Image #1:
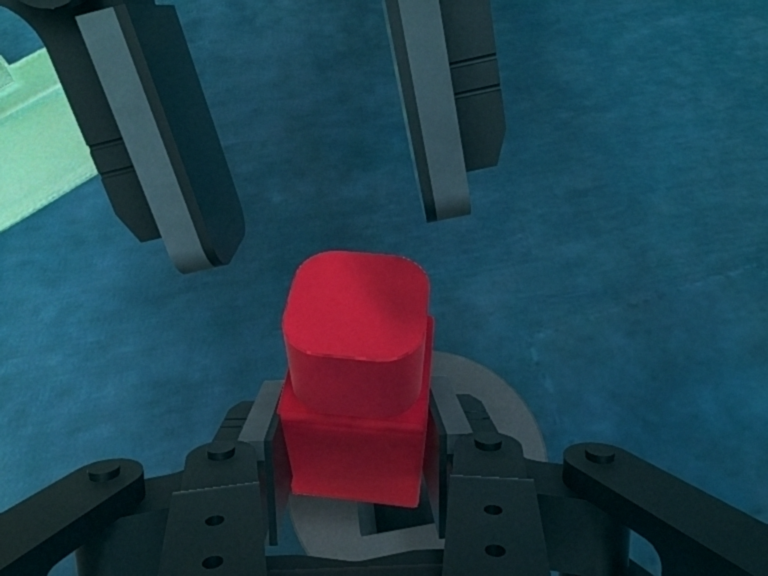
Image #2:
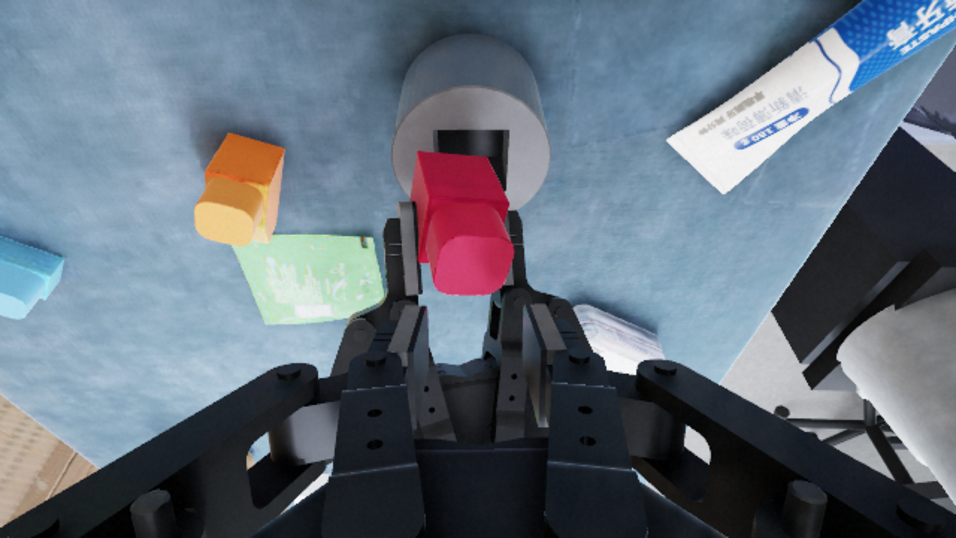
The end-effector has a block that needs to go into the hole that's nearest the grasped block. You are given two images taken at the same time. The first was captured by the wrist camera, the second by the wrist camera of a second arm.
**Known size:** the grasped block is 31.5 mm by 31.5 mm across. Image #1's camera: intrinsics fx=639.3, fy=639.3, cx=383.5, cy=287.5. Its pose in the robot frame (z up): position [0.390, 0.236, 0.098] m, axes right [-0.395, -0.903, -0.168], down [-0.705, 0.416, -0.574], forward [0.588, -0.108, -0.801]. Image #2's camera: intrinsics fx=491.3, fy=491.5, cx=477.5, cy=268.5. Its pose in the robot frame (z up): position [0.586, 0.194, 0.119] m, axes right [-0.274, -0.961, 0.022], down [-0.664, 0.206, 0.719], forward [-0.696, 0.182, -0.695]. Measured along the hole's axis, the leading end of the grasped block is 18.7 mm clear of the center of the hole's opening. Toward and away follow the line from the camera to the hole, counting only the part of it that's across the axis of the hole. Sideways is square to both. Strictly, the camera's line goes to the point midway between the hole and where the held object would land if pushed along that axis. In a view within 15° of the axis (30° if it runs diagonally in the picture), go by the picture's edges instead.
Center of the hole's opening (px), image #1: (413, 464)
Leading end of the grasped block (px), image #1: (362, 444)
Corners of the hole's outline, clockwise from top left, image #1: (348, 420), (460, 398), (486, 513), (360, 536)
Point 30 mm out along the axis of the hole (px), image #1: (397, 421)
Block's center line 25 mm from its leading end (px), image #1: (361, 392)
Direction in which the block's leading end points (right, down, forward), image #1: [-0.01, 0.67, 0.74]
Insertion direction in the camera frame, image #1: [0.17, 0.57, 0.80]
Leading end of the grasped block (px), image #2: (447, 185)
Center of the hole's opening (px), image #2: (471, 162)
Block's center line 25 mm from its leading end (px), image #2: (457, 216)
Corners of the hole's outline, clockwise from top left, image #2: (432, 129), (509, 129), (506, 191), (436, 192)
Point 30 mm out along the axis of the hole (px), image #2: (472, 202)
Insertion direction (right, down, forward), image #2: [-0.02, -0.72, 0.69]
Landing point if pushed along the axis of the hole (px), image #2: (448, 161)
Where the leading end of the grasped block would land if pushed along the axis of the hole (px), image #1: (375, 469)

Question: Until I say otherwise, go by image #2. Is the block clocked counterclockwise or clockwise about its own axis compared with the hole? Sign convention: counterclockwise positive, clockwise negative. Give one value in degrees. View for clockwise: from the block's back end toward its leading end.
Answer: -13.0

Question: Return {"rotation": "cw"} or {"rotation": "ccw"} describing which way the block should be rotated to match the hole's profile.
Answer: {"rotation": "ccw"}

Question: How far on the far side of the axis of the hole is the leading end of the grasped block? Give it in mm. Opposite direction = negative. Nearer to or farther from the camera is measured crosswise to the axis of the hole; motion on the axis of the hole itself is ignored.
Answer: -0.3

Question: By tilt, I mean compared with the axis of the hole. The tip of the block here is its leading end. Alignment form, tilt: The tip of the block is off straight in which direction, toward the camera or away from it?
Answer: The tip is off straight by 5.8° away from the camera.

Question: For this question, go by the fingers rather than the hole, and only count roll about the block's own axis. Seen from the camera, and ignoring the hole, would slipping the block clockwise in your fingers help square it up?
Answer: No

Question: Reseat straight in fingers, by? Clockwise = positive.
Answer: -8.7°

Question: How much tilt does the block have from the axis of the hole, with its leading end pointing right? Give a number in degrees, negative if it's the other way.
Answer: -10.8

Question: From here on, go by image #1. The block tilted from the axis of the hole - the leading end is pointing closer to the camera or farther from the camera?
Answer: Closer
